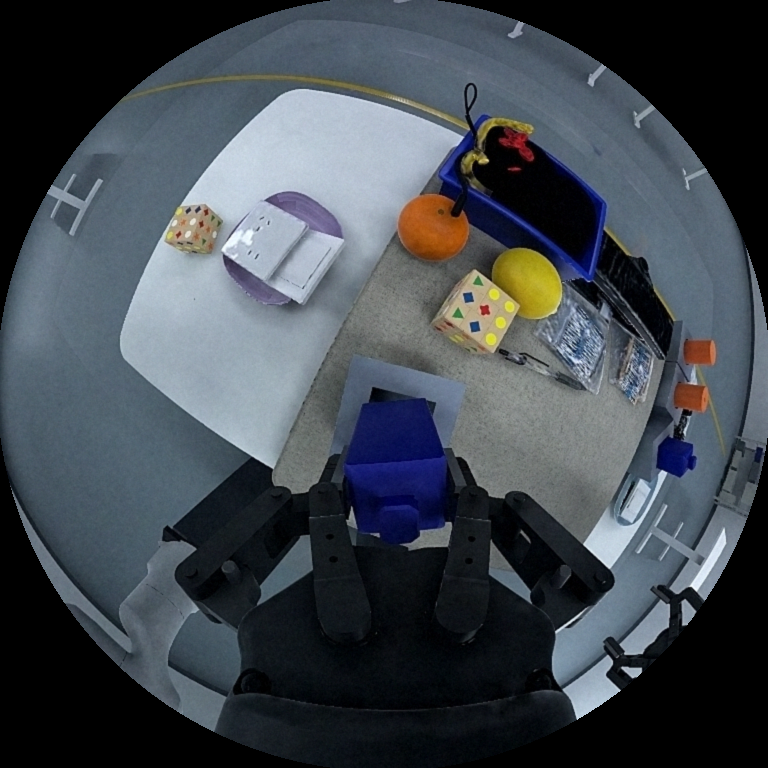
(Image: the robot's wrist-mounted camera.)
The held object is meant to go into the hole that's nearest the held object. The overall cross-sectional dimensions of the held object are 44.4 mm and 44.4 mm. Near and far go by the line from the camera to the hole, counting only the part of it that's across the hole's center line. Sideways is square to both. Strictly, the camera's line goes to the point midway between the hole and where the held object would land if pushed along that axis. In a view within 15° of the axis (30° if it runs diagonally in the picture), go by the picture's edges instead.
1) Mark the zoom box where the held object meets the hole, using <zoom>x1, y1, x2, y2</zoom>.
<zoom>230, 370, 470, 610</zoom>
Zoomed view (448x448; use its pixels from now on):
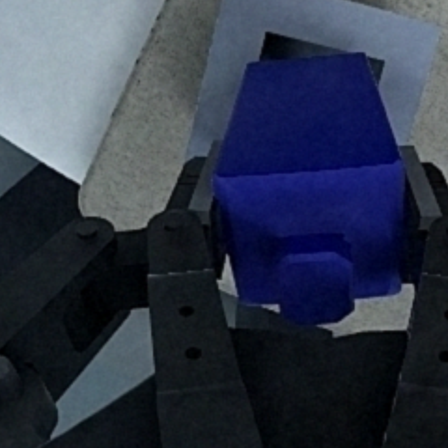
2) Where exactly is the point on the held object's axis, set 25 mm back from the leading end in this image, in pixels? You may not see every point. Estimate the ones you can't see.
[312, 142]
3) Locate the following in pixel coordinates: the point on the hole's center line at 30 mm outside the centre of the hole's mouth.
[319, 127]
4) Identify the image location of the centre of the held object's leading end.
[311, 110]
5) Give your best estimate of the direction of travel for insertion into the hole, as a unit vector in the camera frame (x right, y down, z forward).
[-0.05, -0.09, 0.99]
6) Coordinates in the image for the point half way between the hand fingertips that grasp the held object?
[312, 179]
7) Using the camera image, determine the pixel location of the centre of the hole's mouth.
[310, 105]
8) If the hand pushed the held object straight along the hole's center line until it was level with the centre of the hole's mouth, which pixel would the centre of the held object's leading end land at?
[309, 105]
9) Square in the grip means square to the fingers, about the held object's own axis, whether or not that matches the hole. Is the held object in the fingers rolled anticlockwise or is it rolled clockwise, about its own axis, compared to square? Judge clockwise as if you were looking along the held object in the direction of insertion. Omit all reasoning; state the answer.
anticlockwise
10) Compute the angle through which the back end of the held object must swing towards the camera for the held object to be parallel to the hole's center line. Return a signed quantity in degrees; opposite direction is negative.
+8
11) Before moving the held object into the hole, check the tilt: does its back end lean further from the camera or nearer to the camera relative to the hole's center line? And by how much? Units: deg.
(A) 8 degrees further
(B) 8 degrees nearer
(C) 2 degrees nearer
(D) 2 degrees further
A
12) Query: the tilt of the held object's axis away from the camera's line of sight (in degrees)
25
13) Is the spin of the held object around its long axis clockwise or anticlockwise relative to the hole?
anticlockwise
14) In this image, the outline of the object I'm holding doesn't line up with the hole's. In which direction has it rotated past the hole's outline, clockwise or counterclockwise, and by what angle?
Counterclockwise, 21°.
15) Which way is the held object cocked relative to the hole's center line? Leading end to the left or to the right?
right
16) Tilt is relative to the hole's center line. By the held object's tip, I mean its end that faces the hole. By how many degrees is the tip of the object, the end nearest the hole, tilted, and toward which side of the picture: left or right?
8° to the right
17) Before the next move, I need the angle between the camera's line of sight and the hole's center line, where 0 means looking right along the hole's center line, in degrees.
15
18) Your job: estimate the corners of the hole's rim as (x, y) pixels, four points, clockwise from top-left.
[265, 30], [385, 60], [352, 173], [236, 148]
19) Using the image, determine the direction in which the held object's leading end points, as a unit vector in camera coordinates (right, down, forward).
[0.03, -0.27, 0.96]
